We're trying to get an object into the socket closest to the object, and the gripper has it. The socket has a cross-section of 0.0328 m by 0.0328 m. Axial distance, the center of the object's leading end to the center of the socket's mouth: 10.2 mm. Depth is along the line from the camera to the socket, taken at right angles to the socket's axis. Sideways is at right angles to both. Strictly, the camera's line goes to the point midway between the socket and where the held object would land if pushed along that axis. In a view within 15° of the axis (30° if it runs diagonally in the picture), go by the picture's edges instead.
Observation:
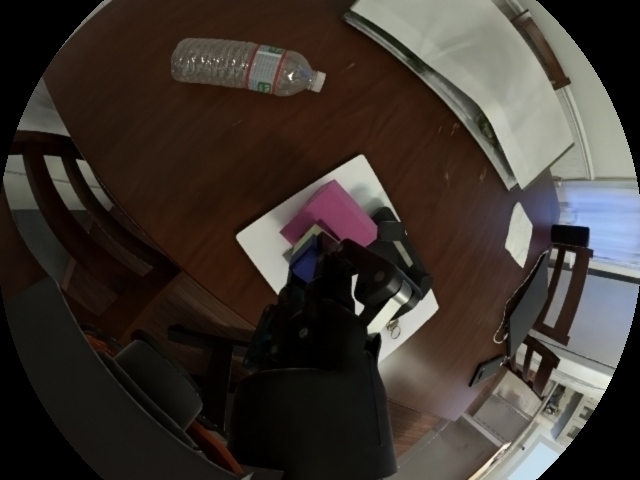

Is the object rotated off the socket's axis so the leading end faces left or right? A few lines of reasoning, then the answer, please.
Leading end at (317, 244)
30 mm back along its center line: (315, 261)
If it were straight, that would be at (308, 260)
The difference has a component of 6.7 px right
At about 1.16 px/mm, that's 6.7 / 1.16 = 5.8 mm
Its tail end leans asin(5.8 / 30) = 11° that way, so its leading end points left
Final answer: left
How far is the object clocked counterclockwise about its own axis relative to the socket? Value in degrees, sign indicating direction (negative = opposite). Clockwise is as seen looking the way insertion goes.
4
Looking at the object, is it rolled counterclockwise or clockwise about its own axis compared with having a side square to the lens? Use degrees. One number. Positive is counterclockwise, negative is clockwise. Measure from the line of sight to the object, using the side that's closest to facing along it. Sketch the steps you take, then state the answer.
Across its leading end, its midline runs from (304, 234) to (329, 253)
Square to the camera, that would run from (301, 242) to (333, 246)
So it's rolled about 33° clockwise
Final answer: -33
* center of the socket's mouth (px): (320, 239)
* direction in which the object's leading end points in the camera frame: [0.06, -0.49, 0.87]
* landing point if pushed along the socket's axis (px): (320, 239)
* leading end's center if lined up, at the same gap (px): (317, 243)
